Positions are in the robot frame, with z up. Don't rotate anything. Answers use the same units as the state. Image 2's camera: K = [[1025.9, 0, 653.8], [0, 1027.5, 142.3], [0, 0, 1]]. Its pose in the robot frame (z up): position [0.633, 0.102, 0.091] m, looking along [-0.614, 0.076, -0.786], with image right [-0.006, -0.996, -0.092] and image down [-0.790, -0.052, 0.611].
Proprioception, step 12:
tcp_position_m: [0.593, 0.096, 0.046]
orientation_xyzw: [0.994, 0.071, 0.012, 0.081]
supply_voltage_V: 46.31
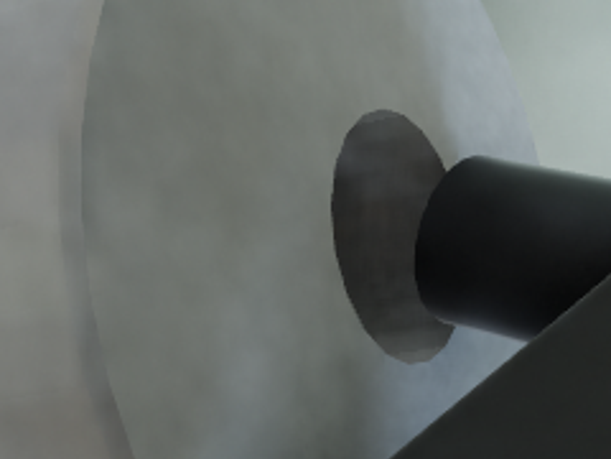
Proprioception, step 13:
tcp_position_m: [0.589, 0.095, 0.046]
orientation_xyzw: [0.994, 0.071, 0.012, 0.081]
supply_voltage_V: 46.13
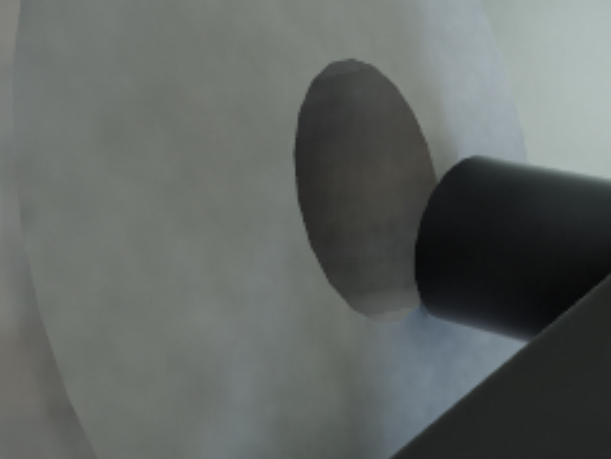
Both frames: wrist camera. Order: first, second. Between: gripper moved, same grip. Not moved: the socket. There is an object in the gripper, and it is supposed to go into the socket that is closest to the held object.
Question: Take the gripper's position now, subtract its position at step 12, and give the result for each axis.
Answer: [-0.004, -0.001, 0.000]
